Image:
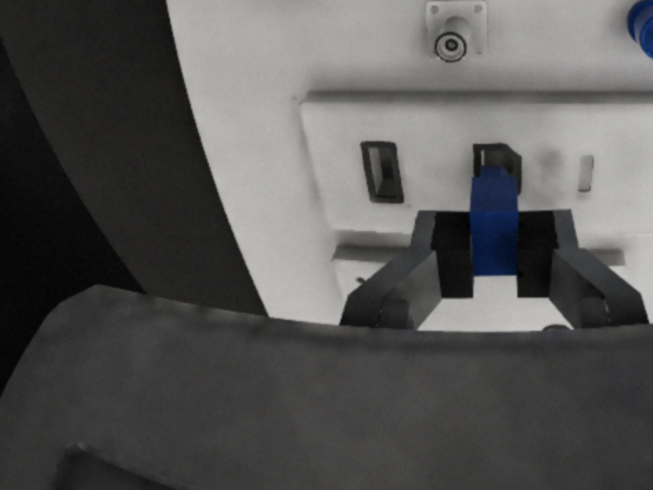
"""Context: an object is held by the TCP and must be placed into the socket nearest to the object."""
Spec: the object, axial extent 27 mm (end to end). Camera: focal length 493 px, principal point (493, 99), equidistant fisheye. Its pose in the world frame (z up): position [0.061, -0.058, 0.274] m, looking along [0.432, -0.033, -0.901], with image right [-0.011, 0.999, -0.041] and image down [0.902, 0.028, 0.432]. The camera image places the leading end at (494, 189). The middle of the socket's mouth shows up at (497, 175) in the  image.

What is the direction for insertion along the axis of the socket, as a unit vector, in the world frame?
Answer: [0.00, 0.00, -1.00]
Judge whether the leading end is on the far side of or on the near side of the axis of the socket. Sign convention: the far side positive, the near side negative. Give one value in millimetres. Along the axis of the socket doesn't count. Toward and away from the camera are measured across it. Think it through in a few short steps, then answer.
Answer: Leading end at (494, 189), socket at (497, 175)
Gap along the axis ≈ 7.2 mm
Pushed straight in, it lands at (495, 175)
Its miss has a component of 0.4 px to the far side
Scale that way ≈ 2.63 px/mm
Offset = 0.4 / 2.63 = 0.2 mm
=> 0.2
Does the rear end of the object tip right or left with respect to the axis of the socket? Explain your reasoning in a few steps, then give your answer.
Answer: Leading end at (494, 189)
20 mm back along its center line: (494, 229)
If it were straight, that would be at (491, 233)
The difference has a component of 2.7 px right
At about 3.76 px/mm, that's 2.7 / 3.76 = 0.7 mm
Its rear end leans asin(0.7 / 20) = 2° that way, so its leading end points left
=> Right
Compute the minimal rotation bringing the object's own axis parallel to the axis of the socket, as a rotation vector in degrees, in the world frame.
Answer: [2, 4, 0]
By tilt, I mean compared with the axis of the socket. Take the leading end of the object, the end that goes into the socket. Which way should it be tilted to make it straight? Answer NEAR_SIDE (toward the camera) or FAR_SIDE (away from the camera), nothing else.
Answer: NEAR_SIDE
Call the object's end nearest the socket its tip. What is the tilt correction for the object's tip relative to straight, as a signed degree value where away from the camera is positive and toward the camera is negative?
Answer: -4°
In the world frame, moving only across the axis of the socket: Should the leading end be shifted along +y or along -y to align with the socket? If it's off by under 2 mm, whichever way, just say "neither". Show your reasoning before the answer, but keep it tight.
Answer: Move right ≈ 0.5 mm, along [0.04, 1.00, 0.00]
Move to the far side ≈ -0.2 mm, along [1.00, -0.04, 0.00]
y: 0.5 × 1.0 + -0.2 × -0.04 = 0.5 mm
=> neither
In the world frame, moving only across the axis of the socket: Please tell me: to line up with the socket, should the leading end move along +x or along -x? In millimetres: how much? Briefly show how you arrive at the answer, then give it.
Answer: Move right ≈ 0.5 mm, along [0.04, 1.00, 0.00]
Move to the far side ≈ -0.2 mm, along [1.00, -0.04, 0.00]
x: 0.5 × 0.04 + -0.2 × 1.0 = -0.2 mm
=> -x, 0.2 mm
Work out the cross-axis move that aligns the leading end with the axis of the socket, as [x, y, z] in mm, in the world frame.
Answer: [-0.1, 0.5, 0.0]
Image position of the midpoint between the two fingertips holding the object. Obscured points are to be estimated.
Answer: (494, 226)
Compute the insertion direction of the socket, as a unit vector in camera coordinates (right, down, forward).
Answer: [0.04, -0.43, 0.90]
